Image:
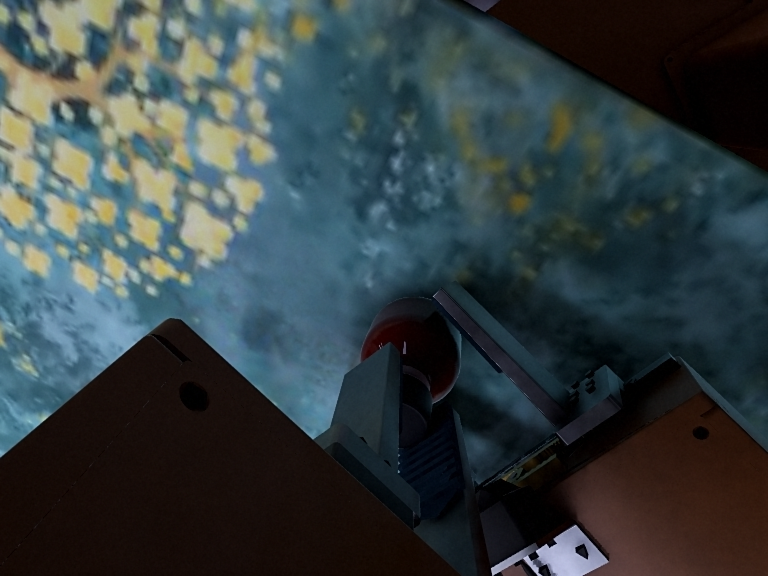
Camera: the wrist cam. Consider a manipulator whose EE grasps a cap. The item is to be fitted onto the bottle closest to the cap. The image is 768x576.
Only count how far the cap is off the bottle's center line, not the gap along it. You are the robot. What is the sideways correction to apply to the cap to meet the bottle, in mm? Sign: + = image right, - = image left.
+0.7 mm
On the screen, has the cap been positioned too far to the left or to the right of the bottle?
It has been positioned too far to the left.
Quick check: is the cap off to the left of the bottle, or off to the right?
It's off to the left.
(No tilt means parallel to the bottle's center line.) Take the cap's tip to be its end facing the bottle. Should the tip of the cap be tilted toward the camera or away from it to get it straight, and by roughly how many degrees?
Away from the camera, 6°
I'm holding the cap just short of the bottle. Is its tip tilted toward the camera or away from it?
Toward the camera.
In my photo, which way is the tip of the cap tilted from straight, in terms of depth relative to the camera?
Toward the camera
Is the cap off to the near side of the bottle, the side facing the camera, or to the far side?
near
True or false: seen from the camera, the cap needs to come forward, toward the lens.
False
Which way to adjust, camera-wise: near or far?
Far.
